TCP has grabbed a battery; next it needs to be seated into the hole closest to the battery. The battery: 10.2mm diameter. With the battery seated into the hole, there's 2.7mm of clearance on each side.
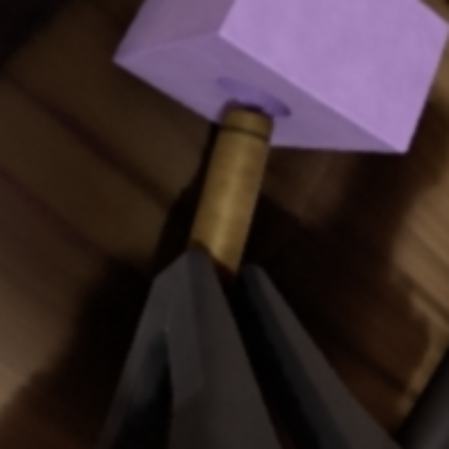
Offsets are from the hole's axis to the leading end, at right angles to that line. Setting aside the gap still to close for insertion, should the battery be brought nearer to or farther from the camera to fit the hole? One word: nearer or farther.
nearer
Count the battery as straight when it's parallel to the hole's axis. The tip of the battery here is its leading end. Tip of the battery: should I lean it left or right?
Right.
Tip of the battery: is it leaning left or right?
Left.
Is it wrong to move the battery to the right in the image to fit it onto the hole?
Yes
